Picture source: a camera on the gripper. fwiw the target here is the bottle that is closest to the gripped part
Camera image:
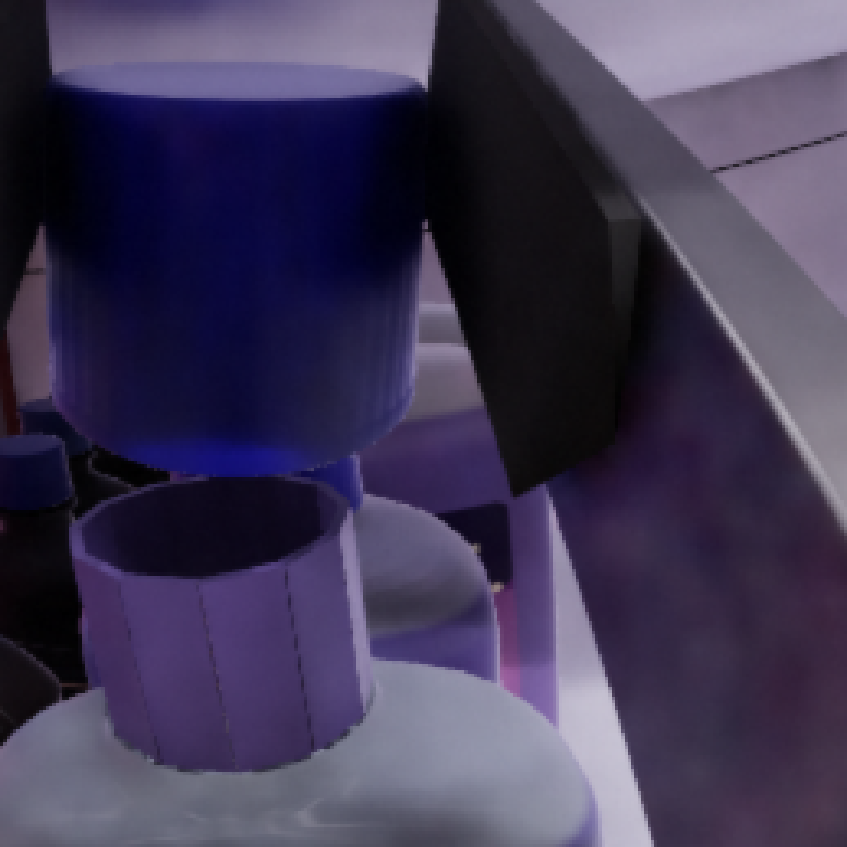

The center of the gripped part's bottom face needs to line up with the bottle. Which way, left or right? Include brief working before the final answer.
Bottom at (232, 375), bottle at (206, 520)
Gap along the axis ≈ 19.0 mm
Pushed straight on, it lands at (254, 528)
Its miss has a component of 46.2 px right
Scale that way ≈ 8.78 px/mm
Offset = 46.2 / 8.78 = 5.3 mm
Answer: Left

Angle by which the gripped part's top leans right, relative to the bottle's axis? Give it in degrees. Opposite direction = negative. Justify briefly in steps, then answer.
Bottom at (232, 375)
30 mm back along its center line: (235, 105)
If it were straight, that would be at (197, 107)
The difference has a component of 32.9 px right
At about 9.5 px/mm, that's 32.9 / 9.5 = 3.5 mm
Its top leans asin(3.5 / 30) = 7° that way, so its bottom points left
Answer: 7

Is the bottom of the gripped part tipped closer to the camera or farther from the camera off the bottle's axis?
Farther

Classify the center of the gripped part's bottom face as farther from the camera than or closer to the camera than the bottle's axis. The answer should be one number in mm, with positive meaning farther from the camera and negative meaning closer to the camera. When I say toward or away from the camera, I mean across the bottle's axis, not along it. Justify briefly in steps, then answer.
Bottom at (232, 375), bottle at (206, 520)
Gap along the axis ≈ 19.0 mm
Pushed straight on, it lands at (254, 528)
Its miss has a component of 14.2 px closer to the camera
Scale that way ≈ 3.29 px/mm
Offset = 14.2 / 3.29 = 4.3 mm
Answer: -4.3

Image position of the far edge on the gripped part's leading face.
(223, 306)

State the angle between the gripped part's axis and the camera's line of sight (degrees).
62 degrees
